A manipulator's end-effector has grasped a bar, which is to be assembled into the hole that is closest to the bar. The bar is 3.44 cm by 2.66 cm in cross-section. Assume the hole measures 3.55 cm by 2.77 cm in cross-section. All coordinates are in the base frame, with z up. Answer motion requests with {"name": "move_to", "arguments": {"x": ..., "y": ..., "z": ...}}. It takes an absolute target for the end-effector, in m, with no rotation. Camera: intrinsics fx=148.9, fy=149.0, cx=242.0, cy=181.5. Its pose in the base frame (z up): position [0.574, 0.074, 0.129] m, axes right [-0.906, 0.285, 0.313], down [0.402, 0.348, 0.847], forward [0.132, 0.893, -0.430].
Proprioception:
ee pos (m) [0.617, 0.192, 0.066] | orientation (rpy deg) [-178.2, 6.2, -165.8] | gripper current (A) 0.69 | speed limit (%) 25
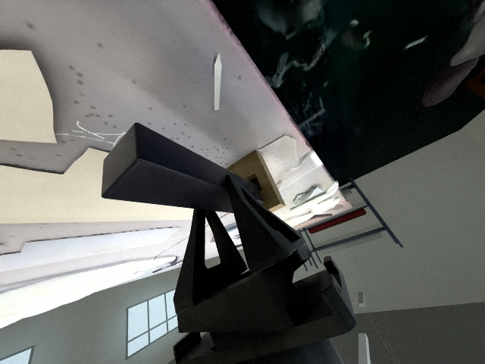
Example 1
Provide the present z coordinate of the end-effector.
0.066 m
